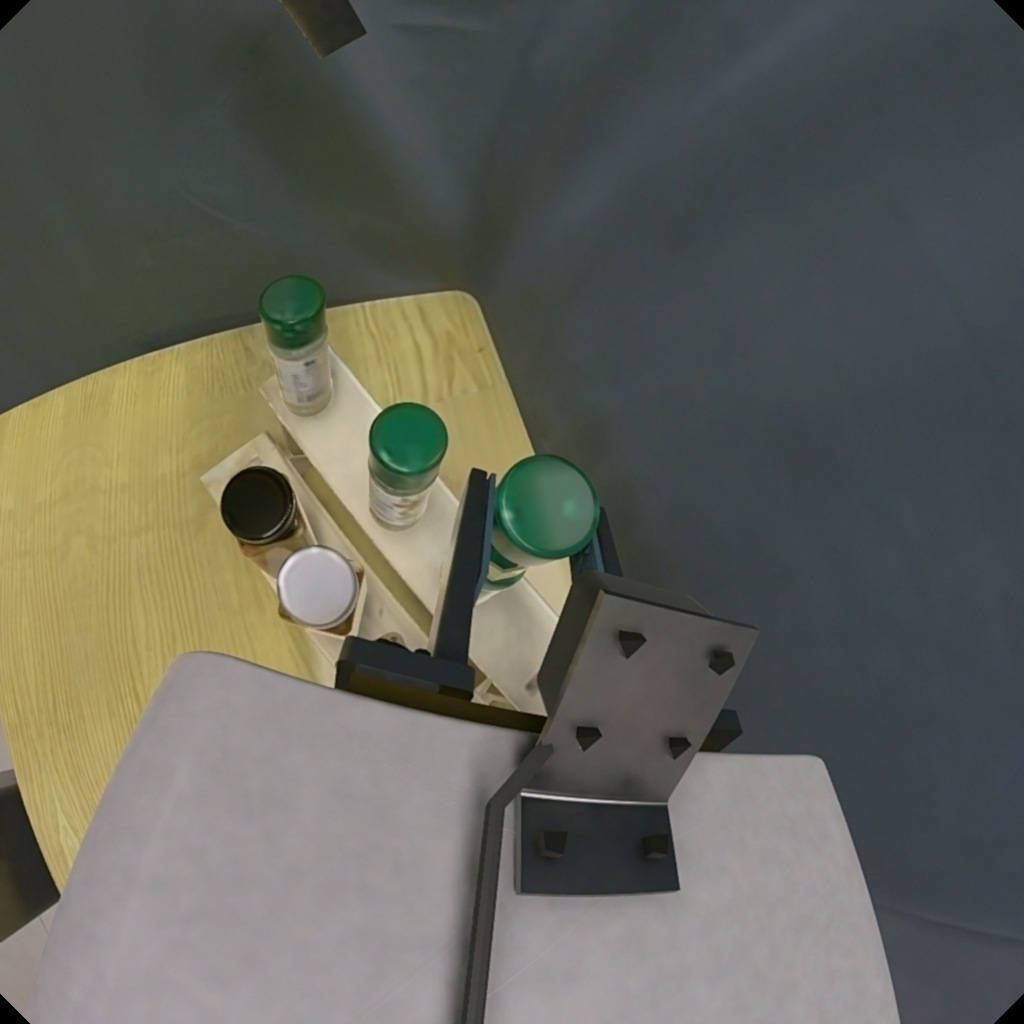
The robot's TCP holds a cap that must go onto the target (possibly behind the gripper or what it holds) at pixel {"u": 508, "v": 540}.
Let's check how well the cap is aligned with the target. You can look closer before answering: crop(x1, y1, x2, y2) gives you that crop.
crop(440, 460, 590, 610)
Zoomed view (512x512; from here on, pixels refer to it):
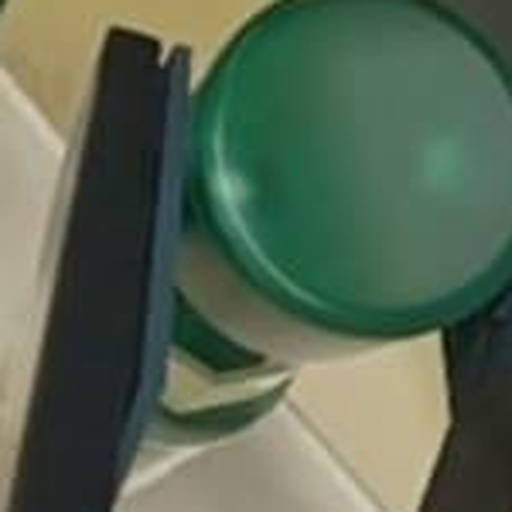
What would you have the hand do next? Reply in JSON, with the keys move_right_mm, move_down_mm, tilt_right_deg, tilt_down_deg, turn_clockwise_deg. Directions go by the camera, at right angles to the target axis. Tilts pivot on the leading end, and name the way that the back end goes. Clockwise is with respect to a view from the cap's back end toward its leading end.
{"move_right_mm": 0.0, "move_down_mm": 0.0, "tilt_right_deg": 1, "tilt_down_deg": -4, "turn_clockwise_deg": 0}
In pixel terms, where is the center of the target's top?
(233, 273)
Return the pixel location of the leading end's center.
(308, 203)
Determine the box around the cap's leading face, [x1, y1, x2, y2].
[151, 49, 458, 362]
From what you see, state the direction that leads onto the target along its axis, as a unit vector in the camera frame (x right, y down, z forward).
[-0.27, 0.30, 0.92]
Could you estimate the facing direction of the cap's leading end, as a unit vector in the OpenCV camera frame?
[-0.26, 0.23, 0.94]
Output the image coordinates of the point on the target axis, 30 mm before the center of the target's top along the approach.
(306, 205)
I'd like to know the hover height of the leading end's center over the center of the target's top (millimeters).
31.0
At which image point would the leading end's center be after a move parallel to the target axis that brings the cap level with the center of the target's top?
(232, 273)
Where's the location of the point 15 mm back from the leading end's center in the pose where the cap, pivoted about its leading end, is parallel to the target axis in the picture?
(355, 160)
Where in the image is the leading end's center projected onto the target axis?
(309, 203)
